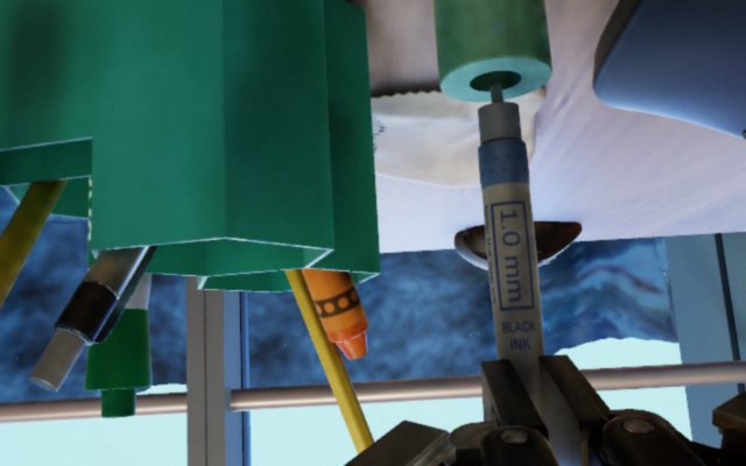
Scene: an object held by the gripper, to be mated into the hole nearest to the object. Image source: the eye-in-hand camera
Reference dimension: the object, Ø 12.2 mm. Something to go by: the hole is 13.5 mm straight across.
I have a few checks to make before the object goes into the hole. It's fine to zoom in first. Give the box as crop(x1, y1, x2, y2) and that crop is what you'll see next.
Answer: crop(380, 10, 650, 280)
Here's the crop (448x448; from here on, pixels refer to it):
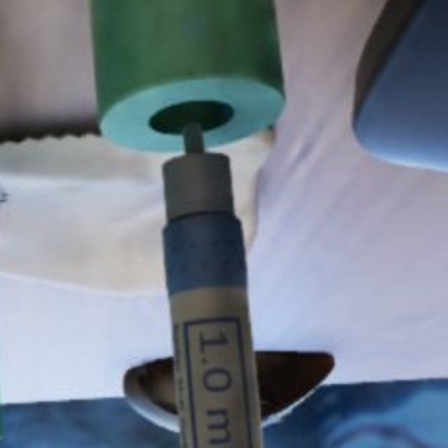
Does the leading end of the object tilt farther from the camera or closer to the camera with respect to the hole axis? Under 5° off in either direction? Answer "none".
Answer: none
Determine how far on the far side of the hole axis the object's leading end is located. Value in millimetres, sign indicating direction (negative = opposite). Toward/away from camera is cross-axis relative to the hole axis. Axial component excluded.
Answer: -3.1
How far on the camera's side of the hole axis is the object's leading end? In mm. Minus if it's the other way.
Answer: 3.1
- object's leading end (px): x=191, y=122
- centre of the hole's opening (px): x=191, y=118
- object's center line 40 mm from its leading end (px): x=215, y=380
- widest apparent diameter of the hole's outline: 87 px
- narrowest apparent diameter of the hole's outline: 33 px
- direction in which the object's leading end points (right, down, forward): [-0.06, -0.99, 0.14]
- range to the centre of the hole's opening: 18.7 cm
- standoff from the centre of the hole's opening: 2.0 mm
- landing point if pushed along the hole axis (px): x=190, y=110
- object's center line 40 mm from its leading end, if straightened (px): x=216, y=378
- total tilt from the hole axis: 3°
